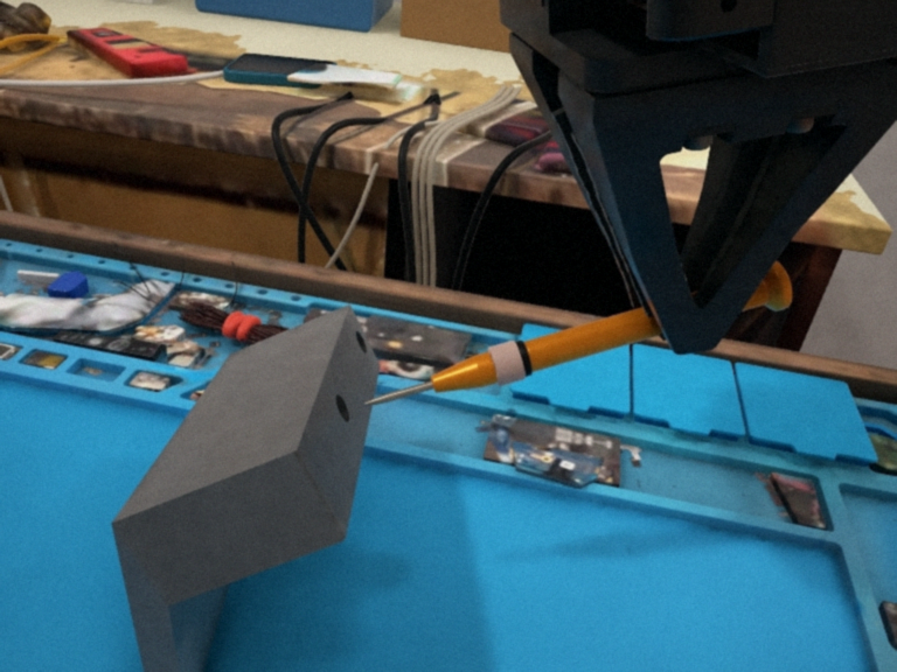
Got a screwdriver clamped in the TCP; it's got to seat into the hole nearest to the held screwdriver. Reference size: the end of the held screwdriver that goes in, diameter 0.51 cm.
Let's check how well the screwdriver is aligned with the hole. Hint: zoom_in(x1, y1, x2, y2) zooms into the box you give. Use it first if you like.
zoom_in(310, 320, 490, 500)
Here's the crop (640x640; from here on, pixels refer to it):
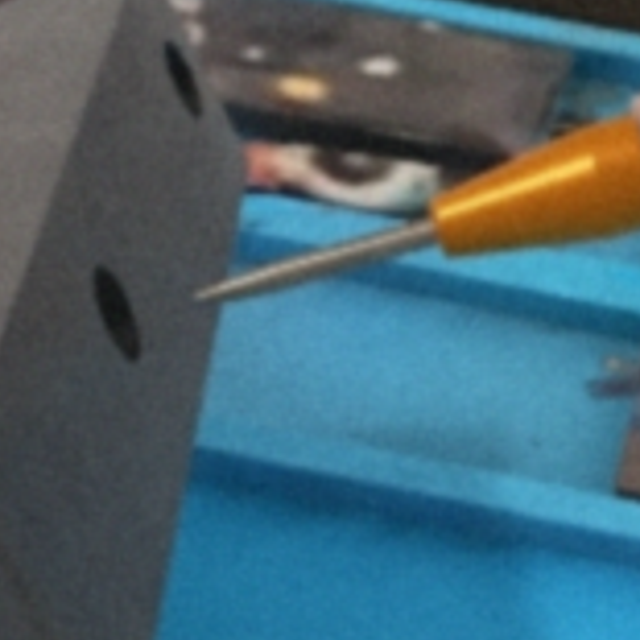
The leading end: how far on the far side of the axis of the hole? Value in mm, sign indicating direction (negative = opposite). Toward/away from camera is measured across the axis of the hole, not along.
3
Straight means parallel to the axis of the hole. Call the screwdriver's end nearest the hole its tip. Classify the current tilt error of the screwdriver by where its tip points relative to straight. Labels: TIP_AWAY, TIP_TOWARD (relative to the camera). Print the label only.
TIP_TOWARD
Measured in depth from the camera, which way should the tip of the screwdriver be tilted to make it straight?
Away from the camera
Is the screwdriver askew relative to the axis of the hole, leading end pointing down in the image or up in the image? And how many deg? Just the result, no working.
5° up
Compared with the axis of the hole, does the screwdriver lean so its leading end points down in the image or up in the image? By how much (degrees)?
5° up
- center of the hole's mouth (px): (117, 314)
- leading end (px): (194, 300)
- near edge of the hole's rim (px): (102, 319)
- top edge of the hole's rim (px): (98, 265)
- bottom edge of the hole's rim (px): (136, 362)
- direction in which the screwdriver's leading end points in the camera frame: [-0.96, 0.28, -0.04]
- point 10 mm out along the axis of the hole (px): (245, 263)
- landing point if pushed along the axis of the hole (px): (135, 324)
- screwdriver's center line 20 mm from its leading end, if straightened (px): (450, 199)
